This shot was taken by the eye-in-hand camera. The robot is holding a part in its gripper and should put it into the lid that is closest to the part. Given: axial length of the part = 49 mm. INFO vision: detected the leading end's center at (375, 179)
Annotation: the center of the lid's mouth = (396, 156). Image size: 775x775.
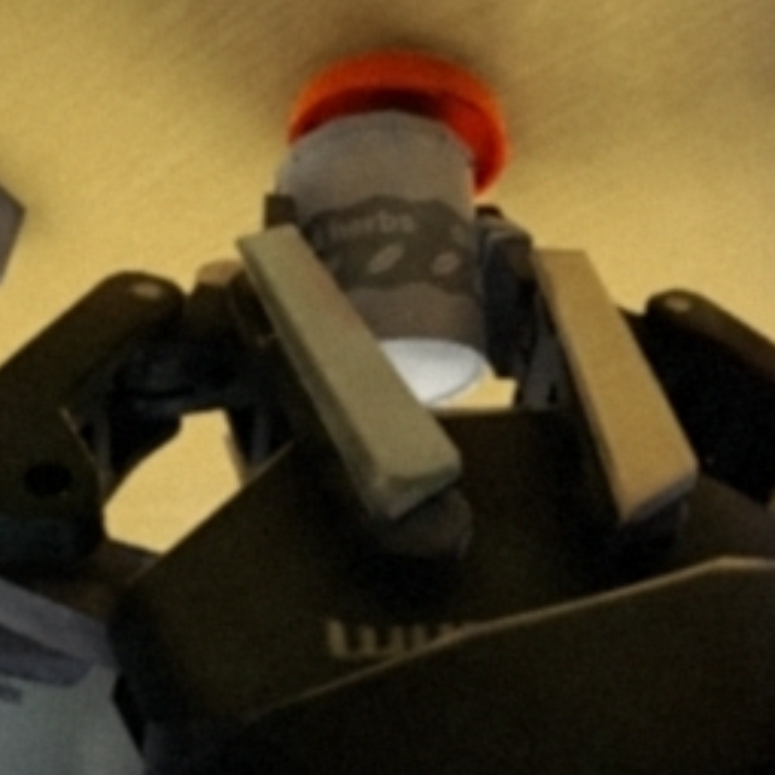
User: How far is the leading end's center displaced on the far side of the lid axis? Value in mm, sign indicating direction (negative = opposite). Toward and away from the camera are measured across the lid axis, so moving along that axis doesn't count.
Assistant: -1.7
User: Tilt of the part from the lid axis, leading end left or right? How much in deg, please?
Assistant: Left, 8 degrees
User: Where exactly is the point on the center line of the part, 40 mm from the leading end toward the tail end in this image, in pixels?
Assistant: (390, 338)
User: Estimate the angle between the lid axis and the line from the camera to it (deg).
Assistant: 52 degrees
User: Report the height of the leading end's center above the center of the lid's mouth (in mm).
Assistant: 8.1 mm
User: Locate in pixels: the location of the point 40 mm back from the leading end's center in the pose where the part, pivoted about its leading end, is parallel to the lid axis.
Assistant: (363, 340)
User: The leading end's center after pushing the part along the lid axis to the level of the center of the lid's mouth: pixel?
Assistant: (376, 151)
